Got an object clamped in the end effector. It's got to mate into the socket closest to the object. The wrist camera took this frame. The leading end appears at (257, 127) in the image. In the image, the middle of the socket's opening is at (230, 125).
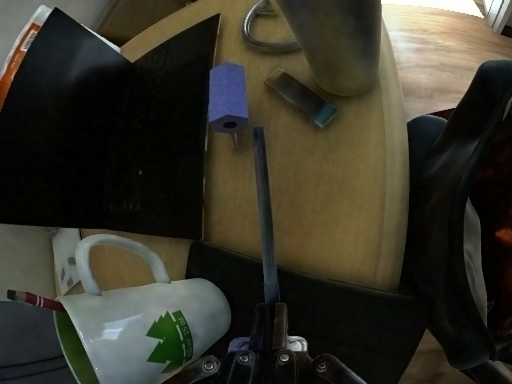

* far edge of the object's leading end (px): (257, 130)
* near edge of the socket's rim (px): (229, 121)
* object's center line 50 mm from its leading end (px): (263, 194)
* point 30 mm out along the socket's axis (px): (231, 159)
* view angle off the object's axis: 63.1°
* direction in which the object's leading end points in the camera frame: [-0.08, -0.98, 0.18]
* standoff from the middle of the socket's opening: 11 mm
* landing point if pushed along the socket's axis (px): (256, 115)
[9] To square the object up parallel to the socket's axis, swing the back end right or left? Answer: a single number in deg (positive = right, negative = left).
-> 0.3
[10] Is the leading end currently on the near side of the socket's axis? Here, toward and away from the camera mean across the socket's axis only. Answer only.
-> yes
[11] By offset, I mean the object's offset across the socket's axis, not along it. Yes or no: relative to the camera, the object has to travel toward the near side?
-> No
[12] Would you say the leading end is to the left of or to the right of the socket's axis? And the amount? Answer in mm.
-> right, 21 mm
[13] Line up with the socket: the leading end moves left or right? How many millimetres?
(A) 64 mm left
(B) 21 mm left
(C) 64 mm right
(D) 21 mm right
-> B
